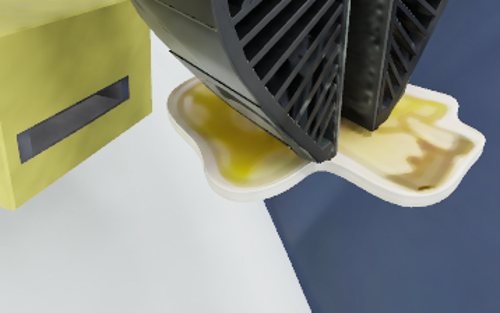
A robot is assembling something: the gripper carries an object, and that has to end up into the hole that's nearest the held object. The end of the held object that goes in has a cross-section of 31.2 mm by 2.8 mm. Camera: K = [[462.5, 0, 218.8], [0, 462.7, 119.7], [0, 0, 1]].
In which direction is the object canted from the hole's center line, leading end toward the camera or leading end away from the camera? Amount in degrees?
1° away
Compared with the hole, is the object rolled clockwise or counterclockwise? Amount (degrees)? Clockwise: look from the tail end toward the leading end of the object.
12° counterclockwise
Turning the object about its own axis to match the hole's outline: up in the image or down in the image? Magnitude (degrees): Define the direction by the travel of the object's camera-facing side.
12° up
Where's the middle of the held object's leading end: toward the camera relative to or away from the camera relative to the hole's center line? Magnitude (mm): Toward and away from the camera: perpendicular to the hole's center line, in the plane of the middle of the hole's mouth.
5.9 mm away
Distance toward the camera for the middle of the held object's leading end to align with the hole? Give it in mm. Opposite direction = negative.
5.9
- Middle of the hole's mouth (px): x=82, y=114
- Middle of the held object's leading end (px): x=172, y=95
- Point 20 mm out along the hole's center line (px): x=152, y=131
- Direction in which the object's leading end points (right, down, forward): [-0.92, -0.16, 0.35]
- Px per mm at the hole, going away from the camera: 2.5
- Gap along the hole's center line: 20.1 mm
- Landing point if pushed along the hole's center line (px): x=104, y=81
